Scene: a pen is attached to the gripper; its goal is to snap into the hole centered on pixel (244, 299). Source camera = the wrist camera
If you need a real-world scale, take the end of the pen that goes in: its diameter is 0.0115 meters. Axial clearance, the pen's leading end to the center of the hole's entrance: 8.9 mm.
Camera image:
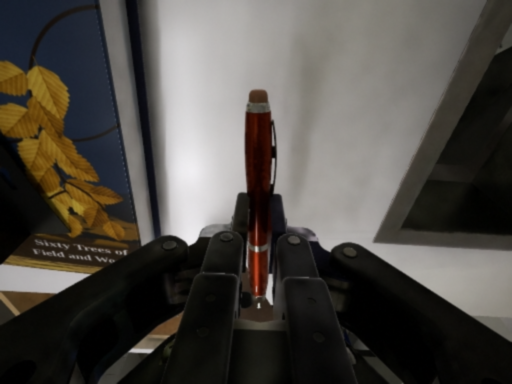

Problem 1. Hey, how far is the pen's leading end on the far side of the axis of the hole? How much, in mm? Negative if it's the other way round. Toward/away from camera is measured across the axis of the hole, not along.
-10.2
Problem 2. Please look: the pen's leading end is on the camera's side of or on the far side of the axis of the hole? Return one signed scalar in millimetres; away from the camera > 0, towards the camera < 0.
-10.2
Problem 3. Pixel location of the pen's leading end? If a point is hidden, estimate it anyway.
(258,306)
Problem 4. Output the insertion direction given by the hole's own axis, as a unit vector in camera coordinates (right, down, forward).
[0.00, 0.81, 0.59]
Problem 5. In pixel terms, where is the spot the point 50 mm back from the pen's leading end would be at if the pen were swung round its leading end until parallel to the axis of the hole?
(259,256)
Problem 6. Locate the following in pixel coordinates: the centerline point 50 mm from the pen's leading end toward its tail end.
(257,248)
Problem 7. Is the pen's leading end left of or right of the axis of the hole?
right
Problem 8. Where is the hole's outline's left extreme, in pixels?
(235,299)
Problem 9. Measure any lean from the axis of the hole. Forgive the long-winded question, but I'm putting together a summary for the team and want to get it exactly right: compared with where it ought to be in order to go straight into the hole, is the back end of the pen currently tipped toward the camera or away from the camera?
Away
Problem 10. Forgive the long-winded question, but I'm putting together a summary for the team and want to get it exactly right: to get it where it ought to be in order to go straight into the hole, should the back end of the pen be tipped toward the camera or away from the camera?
Toward
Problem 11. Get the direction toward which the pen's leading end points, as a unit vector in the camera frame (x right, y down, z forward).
[0.01, 0.87, 0.49]
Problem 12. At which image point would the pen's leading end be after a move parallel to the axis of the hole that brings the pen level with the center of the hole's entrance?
(258,313)
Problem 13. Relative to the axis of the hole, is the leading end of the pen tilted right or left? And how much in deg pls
right, 1 deg
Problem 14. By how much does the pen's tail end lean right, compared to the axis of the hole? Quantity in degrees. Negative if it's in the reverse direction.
-1
